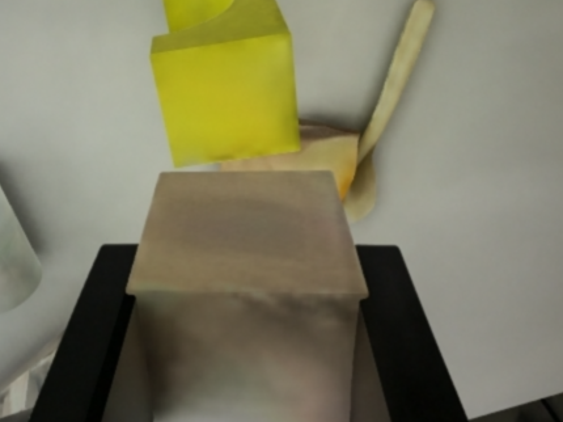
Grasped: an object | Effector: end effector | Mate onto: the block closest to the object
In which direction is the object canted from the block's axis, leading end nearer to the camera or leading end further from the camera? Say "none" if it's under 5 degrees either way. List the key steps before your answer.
Leading end at (246, 240)
20 mm back along its center line: (246, 328)
If it were straight, that would be at (260, 339)
The difference has a component of 10.6 px nearer to the camera
At about 4.69 px/mm, that's 10.6 / 4.69 = 2.3 mm
Its tail end leans asin(2.3 / 20) = 7° that way, so its leading end points further from the camera
Answer: further
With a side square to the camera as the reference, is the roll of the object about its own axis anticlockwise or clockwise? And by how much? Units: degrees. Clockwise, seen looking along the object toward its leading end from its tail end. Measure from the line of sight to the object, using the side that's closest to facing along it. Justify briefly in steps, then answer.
Across its leading end, its midline runs from (165, 240) to (329, 240)
Square to the camera, that would run from (165, 238) to (329, 241)
So it's rolled about 1° anticlockwise
Answer: anticlockwise, 1 degree
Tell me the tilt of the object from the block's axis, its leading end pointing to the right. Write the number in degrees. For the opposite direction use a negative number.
5
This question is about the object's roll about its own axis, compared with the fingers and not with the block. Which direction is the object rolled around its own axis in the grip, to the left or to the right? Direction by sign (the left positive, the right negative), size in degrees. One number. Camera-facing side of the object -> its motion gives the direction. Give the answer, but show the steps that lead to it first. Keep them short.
Across its leading end, its midline runs from (165, 240) to (329, 240)
Square in the fingers, that would run from (165, 240) to (329, 240)
So it's rolled about 0°
Answer: 0
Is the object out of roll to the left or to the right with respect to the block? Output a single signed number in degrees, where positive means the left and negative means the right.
-6
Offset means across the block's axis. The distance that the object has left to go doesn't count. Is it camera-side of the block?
No.
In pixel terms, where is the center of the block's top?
(228, 105)
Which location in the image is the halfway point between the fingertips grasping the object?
(246, 301)
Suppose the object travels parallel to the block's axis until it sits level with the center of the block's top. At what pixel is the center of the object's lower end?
(233, 141)
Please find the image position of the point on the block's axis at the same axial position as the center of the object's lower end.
(241, 199)
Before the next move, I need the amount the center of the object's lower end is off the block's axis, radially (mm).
9.2 mm
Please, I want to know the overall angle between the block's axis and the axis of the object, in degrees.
8 degrees
